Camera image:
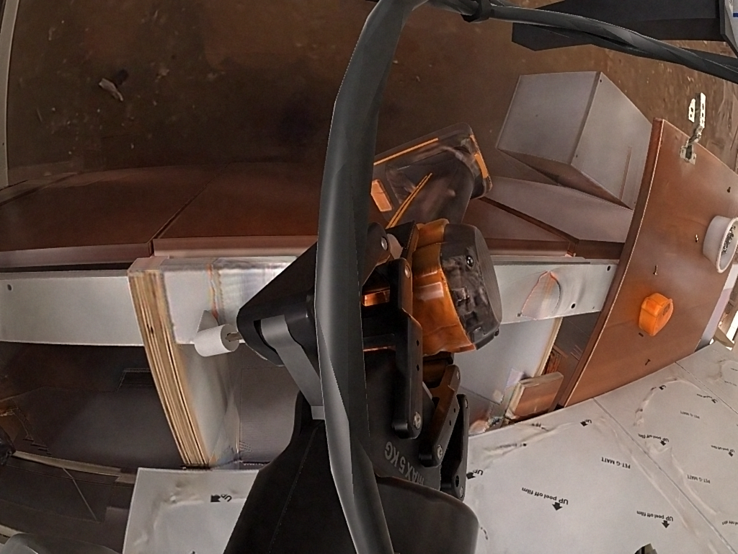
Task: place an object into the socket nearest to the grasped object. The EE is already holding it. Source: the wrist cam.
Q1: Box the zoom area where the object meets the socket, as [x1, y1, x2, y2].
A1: [180, 290, 280, 390]
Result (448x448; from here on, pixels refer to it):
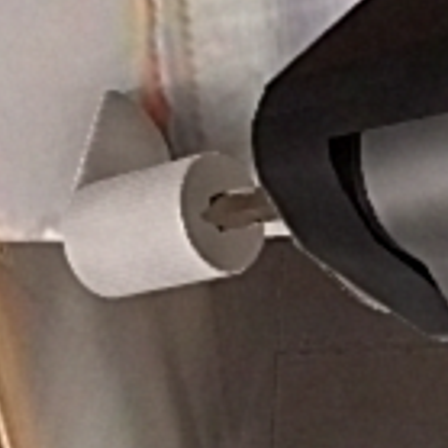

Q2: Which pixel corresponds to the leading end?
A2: (204, 216)

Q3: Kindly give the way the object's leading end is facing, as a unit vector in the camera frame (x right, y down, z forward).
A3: [-0.86, 0.25, 0.44]

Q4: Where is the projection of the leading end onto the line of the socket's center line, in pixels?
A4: (235, 209)

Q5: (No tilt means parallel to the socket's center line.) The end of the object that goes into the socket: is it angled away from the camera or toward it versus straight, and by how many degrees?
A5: Away from the camera, 7°

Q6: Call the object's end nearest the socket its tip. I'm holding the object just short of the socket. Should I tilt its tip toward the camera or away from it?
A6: Toward the camera.

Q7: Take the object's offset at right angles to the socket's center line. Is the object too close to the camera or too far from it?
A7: Too close

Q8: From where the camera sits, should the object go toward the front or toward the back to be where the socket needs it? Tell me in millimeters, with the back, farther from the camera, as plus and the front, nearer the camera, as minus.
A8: +8.1 mm

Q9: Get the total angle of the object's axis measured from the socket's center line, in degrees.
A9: 7°
